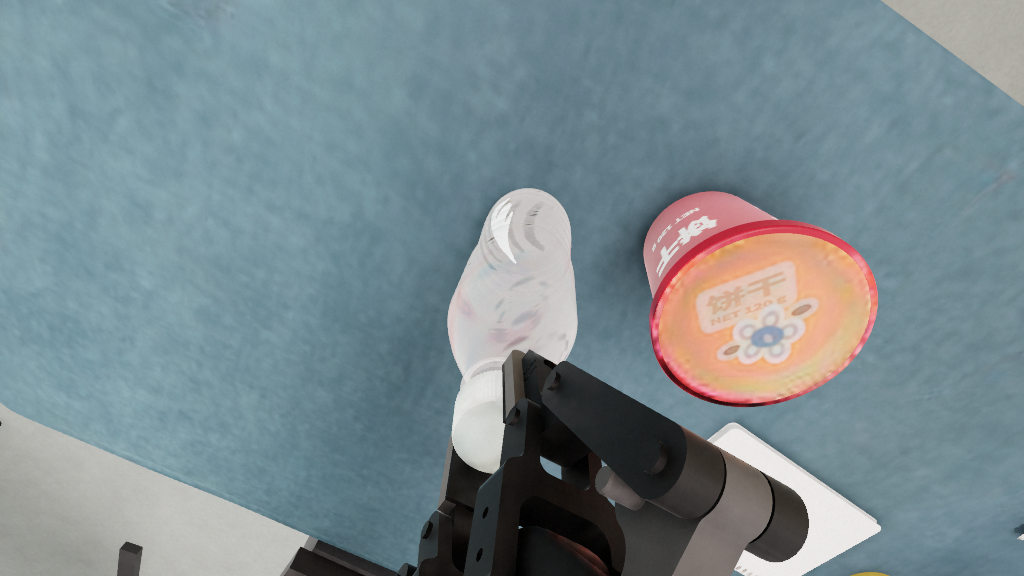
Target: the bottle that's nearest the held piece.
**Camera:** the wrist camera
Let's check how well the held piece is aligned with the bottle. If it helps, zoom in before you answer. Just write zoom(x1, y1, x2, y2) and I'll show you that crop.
zoom(400, 340, 580, 520)
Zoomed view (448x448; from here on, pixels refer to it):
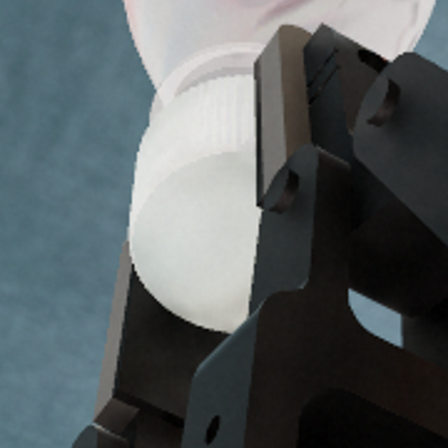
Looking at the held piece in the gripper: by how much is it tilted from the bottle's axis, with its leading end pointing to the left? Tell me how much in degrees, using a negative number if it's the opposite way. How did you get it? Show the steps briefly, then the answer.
Leading end at (246, 167)
10 mm back along its center line: (246, 210)
If it were straight, that would be at (238, 215)
The difference has a component of 7.0 px to the right
At about 7.0 px/mm, that's 7.0 / 7.0 = 1.0 mm
Its back end leans asin(1.0 / 10) = 6° that way, so its leading end points to the left
So: 6
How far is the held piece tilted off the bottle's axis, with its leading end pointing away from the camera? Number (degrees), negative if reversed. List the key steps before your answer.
Leading end at (246, 167)
10 mm back along its center line: (246, 210)
If it were straight, that would be at (238, 215)
The difference has a component of 5.8 px nearer to the camera
At about 5.22 px/mm, that's 5.8 / 5.22 = 1.1 mm
Its back end leans asin(1.1 / 10) = 6° that way, so its leading end points further from the camera
So: 6
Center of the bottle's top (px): (249, 133)
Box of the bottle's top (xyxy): [149, 51, 350, 209]
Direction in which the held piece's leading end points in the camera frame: [-0.03, -0.37, 0.93]
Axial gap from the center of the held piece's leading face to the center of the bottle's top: 8.3 mm
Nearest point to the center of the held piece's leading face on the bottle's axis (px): (243, 169)
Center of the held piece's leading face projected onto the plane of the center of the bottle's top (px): (252, 131)
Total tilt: 9 degrees
